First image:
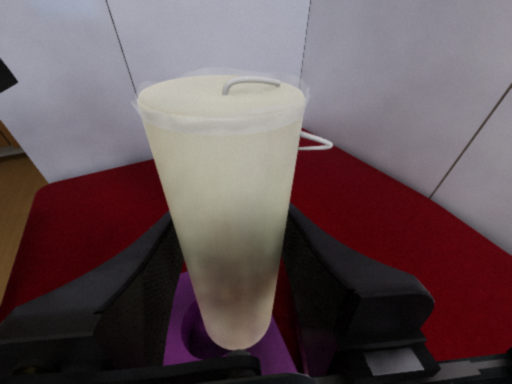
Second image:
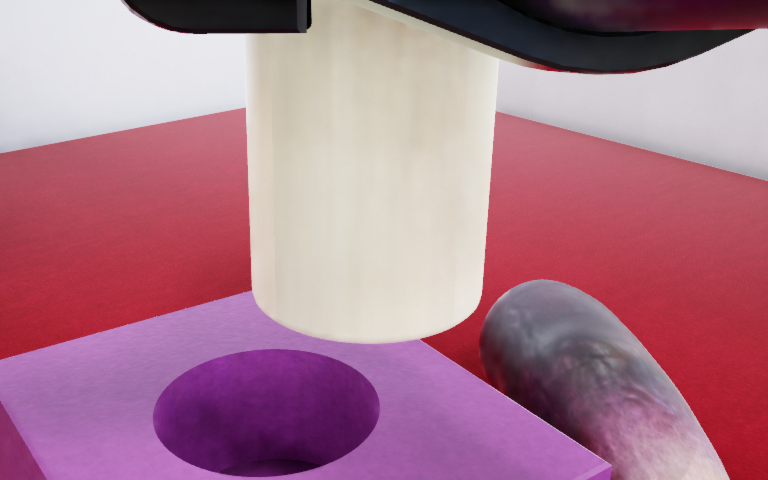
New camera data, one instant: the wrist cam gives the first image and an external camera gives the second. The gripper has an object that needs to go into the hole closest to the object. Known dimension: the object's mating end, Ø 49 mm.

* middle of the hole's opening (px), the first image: (212, 322)
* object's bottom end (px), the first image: (237, 311)
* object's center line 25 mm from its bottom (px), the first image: (236, 294)
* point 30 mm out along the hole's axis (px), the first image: (208, 306)
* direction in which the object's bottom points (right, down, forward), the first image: [-0.03, 0.79, 0.62]
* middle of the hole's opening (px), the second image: (268, 405)
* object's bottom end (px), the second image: (367, 293)
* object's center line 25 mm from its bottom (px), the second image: (369, 182)
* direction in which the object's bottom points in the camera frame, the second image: [-0.03, 0.93, 0.37]
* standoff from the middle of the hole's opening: 27.2 mm
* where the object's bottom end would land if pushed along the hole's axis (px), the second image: (364, 400)
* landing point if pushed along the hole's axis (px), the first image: (238, 325)

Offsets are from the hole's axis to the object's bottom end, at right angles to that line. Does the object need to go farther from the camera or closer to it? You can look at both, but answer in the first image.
Farther from the camera, by 8.5 mm.

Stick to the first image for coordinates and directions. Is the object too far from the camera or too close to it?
Too close to the camera, by 8.5 mm.

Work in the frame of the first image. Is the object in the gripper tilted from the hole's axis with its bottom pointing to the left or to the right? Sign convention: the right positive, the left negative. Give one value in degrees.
-1

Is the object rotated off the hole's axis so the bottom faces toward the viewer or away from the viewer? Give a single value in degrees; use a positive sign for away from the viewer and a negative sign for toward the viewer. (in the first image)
-1
